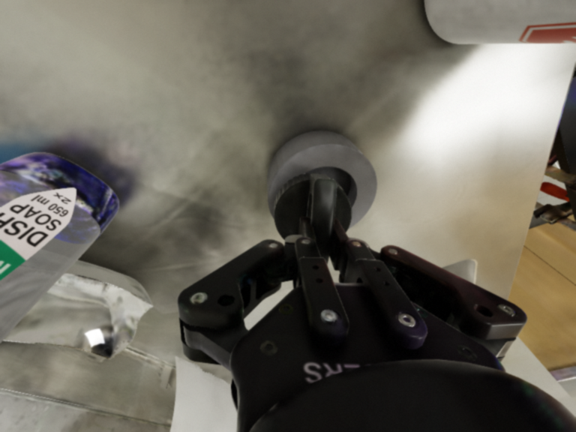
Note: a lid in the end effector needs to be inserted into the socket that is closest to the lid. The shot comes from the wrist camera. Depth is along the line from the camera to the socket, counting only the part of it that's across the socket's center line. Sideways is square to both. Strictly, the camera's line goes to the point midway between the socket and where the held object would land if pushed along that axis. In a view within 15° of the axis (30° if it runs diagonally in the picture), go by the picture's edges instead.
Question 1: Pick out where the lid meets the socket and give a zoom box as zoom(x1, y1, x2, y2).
zoom(230, 140, 390, 300)
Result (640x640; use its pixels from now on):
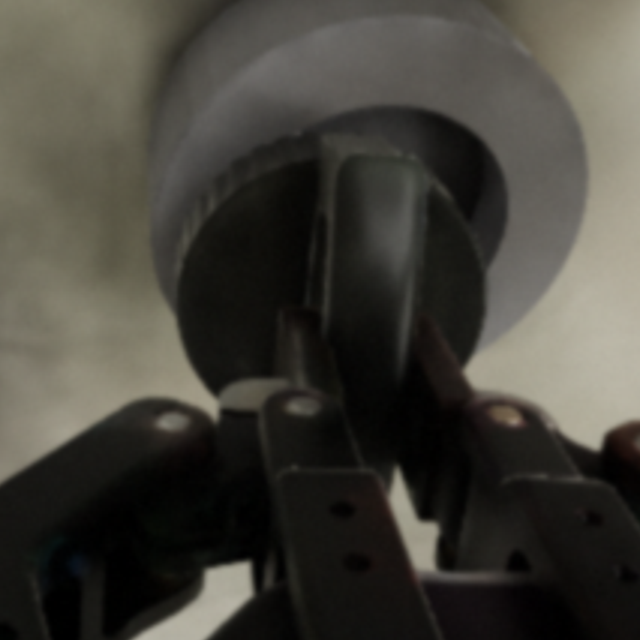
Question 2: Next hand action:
Swing the lid's back end 14° to the far side, pivoting on its leading end. Move the lid 1.46 cm right and 0.56 cm to the far side. Then slide it straight in.
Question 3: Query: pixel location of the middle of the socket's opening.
(370, 234)
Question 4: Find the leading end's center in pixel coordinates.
(321, 273)
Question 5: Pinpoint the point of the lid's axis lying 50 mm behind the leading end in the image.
(351, 372)
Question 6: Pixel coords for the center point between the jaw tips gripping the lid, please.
(348, 356)
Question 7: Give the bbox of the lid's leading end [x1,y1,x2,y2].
[176, 129, 465, 399]
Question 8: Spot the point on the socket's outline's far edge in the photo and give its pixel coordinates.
(402, 332)
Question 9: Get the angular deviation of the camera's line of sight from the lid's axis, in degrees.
23°
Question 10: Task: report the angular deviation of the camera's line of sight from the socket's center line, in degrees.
36°
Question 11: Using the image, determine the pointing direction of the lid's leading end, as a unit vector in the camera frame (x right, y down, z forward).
[-0.02, -0.40, 0.91]
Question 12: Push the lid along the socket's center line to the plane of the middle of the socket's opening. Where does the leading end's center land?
(310, 236)
